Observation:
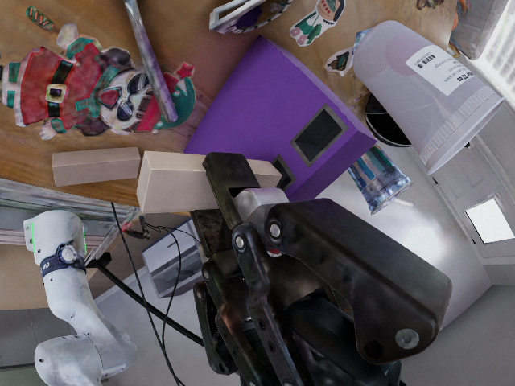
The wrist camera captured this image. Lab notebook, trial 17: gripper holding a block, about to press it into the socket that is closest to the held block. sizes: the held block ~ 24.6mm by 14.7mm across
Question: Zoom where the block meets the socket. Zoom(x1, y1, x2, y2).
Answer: zoom(110, 50, 320, 260)
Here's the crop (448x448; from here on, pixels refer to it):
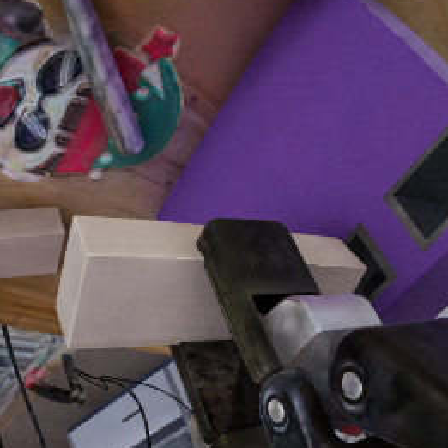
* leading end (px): (333, 287)
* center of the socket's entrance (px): (344, 284)
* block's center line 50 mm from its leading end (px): (173, 284)
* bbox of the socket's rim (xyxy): [306, 233, 387, 333]
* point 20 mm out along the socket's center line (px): (296, 285)
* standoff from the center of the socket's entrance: 6.9 mm
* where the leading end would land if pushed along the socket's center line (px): (348, 286)
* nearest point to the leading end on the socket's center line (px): (328, 284)
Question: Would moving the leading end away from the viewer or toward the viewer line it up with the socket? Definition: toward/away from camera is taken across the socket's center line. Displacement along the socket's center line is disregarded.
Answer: away
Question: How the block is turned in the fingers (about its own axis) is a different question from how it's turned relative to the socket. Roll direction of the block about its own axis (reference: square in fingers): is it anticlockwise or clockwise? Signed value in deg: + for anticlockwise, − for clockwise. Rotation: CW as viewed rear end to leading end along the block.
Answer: 15
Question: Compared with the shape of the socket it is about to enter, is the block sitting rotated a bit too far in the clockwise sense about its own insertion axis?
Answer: No
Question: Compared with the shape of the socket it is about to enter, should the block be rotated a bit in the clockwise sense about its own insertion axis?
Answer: Yes
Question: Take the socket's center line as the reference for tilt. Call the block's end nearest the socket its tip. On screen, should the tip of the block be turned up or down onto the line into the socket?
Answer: up
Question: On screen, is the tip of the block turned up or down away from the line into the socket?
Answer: down
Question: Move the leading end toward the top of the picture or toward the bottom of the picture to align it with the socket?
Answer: up
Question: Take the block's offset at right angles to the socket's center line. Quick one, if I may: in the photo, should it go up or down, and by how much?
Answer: Up, 0.8 mm
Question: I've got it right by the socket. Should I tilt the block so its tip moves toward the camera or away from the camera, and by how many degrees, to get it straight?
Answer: Tip away from the camera, 6°
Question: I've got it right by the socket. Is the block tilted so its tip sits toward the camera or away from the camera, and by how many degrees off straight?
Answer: Tip toward the camera, 6°
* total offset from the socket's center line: 2.0 mm
